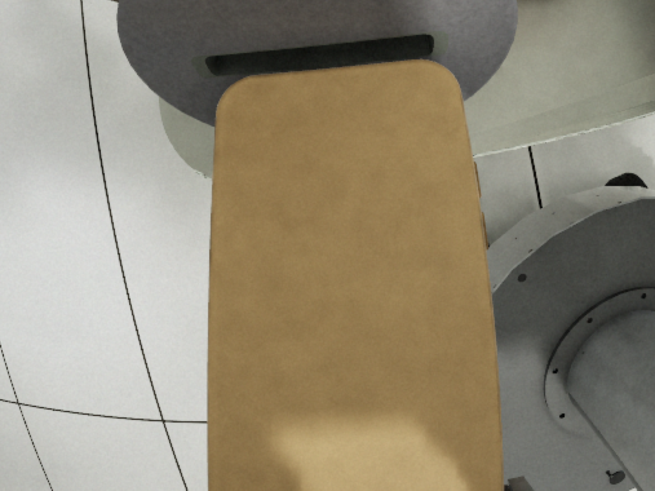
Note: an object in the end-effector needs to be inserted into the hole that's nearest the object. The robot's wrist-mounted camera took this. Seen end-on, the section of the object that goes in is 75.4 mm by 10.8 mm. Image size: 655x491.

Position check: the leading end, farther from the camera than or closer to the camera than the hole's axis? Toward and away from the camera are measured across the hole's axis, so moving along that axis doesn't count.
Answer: Closer
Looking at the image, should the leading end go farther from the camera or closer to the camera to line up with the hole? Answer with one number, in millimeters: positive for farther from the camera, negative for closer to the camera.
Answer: +2.7
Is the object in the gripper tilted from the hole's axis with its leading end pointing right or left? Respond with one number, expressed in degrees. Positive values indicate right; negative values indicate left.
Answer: -1
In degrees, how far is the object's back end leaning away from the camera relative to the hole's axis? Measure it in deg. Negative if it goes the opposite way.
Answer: +6
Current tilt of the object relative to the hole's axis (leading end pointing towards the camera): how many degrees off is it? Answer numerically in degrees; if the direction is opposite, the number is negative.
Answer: +6
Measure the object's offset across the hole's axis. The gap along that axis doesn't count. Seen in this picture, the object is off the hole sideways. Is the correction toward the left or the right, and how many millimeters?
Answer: Toward the left, 5.6 mm
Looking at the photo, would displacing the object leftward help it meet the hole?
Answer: Yes
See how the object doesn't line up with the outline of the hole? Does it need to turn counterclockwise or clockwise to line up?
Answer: counterclockwise
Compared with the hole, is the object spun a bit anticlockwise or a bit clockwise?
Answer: clockwise
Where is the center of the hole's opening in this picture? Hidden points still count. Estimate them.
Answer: (318, 56)
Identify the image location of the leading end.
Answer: (335, 72)
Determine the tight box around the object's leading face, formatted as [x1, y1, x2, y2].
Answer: [239, 56, 431, 85]
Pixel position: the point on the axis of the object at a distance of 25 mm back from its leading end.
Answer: (340, 146)
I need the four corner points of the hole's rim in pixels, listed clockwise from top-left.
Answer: (202, 56), (434, 32), (433, 54), (212, 76)
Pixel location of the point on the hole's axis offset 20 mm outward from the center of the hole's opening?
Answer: (318, 109)
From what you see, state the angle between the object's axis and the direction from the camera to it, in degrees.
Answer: 62
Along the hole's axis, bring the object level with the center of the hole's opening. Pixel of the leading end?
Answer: (335, 51)
